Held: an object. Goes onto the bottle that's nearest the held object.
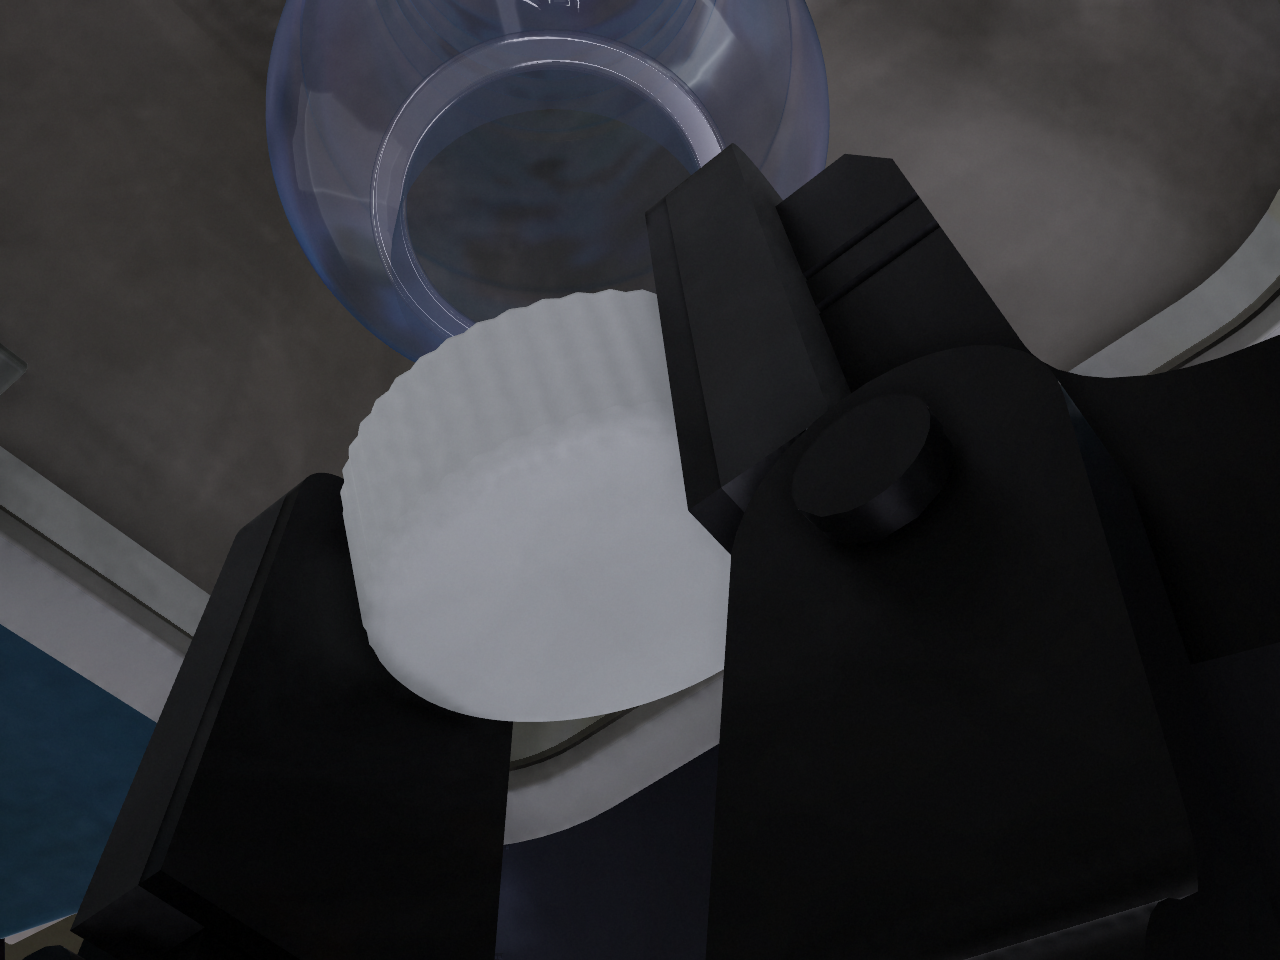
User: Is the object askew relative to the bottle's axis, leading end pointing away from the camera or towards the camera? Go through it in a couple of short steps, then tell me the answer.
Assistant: Leading end at (575, 467)
10 mm back along its center line: (612, 582)
If it were straight, that would be at (581, 559)
The difference has a component of 29.1 px away from the camera
At about 12.31 px/mm, that's 29.1 / 12.31 = 2.4 mm
Its back end leans asin(2.4 / 10) = 14° that way, so its leading end points towards the camera
Final answer: towards
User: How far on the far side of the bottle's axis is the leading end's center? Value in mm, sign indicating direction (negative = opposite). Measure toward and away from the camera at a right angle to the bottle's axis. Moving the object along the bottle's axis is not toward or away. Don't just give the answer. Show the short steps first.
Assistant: Leading end at (575, 467), bottle at (555, 219)
Gap along the axis ≈ 28.1 mm
Pushed straight on, it lands at (564, 283)
Its miss has a component of 64.5 px away from the camera
Scale that way ≈ 10.79 px/mm
Offset = 64.5 / 10.79 = 6.0 mm
Final answer: +6.0
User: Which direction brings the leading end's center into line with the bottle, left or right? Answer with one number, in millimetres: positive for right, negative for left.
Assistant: -0.5
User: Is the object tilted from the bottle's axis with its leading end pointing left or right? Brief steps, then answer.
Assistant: Leading end at (575, 467)
10 mm back along its center line: (612, 582)
If it were straight, that would be at (581, 559)
The difference has a component of 30.0 px right
At about 15.94 px/mm, that's 30.0 / 15.94 = 1.9 mm
Its back end leans asin(1.9 / 10) = 11° that way, so its leading end points left
Final answer: left
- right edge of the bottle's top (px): (738, 210)
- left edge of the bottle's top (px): (368, 228)
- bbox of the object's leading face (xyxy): [341, 286, 792, 609]
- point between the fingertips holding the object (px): (574, 486)
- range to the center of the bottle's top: 10.7 cm
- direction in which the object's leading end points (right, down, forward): [-0.27, -0.73, 0.63]
